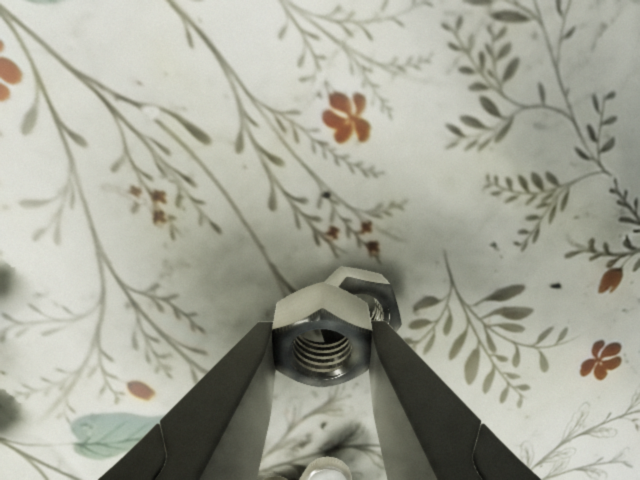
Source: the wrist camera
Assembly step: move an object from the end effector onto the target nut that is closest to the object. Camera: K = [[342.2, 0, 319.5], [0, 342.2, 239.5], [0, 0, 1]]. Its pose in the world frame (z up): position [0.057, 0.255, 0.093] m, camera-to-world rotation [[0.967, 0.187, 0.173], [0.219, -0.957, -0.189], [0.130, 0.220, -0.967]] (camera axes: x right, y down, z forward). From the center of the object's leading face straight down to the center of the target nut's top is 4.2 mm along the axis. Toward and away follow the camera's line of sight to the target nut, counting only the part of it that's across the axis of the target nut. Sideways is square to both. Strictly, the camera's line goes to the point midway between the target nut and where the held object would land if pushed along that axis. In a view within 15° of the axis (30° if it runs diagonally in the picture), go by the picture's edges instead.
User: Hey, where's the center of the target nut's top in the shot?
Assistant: (360, 320)
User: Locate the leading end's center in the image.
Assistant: (322, 319)
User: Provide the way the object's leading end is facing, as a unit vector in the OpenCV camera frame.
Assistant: [0.01, -0.49, 0.87]
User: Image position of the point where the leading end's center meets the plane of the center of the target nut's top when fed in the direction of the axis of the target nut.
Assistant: (319, 312)
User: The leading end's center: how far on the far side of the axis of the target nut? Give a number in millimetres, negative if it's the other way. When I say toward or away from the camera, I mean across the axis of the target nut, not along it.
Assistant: -7.0
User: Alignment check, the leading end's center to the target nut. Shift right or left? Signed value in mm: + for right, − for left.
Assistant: 9.5
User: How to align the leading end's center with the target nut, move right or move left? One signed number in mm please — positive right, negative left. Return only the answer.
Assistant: 9.5
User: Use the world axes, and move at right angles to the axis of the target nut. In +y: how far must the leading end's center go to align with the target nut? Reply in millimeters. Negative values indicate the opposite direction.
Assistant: -0.3
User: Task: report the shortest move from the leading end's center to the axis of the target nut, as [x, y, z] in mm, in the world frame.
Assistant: [11.8, -0.3, 0.0]
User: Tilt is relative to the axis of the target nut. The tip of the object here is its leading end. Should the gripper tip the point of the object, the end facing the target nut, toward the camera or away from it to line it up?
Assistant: Away from it
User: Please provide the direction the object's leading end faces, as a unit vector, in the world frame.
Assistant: [0.07, 0.31, -0.95]
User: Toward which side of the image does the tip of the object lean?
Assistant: Right
